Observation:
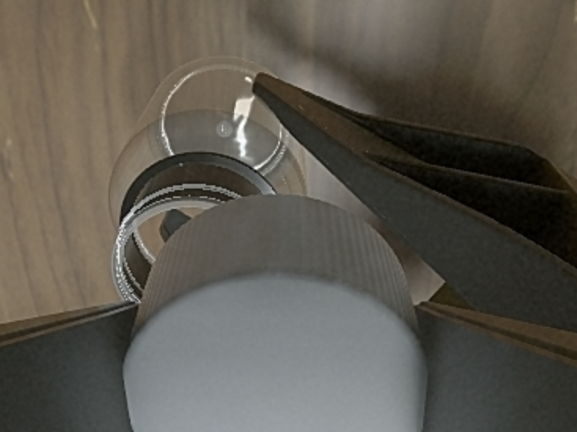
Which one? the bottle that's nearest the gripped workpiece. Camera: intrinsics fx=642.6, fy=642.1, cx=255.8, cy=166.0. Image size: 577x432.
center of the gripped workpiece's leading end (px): (281, 308)
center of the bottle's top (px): (194, 274)
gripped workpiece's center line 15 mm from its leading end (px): (282, 386)
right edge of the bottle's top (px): (278, 283)
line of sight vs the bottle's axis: 36°
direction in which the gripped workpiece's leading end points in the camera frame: [0.03, -0.44, 0.90]
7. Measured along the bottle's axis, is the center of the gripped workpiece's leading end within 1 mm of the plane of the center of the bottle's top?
no
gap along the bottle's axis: 29.1 mm
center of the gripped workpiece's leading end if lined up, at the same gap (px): (171, 384)
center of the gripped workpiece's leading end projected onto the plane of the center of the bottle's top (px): (281, 208)
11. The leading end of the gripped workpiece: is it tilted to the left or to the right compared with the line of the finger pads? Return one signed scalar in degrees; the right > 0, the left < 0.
-1
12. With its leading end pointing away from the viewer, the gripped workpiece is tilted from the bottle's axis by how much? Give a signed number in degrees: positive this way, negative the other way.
0
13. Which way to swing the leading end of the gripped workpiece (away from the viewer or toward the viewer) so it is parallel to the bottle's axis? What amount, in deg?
0°
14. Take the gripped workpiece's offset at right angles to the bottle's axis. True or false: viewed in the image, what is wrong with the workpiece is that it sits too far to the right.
True
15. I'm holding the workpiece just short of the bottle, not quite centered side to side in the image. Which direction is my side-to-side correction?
Leftward.
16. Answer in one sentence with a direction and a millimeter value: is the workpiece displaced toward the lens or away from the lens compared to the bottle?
It is displaced 16.5 mm toward the lens.
